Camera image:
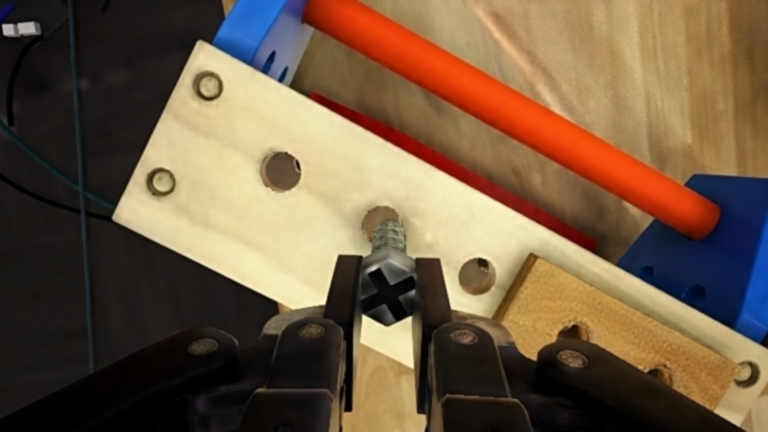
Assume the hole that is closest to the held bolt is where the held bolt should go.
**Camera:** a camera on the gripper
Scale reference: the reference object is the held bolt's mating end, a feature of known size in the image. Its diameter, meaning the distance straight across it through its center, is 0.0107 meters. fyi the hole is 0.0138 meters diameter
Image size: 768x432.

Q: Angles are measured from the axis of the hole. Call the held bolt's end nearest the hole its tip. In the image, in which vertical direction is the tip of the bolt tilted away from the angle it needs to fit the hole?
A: Up
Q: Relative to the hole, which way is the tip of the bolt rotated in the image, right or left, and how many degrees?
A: Right, 4 degrees
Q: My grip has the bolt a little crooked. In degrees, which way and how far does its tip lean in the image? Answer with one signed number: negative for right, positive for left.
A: -4°
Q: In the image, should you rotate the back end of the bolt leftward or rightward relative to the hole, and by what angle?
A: Rightward, 4°
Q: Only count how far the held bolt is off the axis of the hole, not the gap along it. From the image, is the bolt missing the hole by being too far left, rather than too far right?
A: No
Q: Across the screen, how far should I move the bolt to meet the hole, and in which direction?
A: 2.4 mm to the left
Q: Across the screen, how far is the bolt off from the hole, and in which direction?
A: 2.4 mm to the right
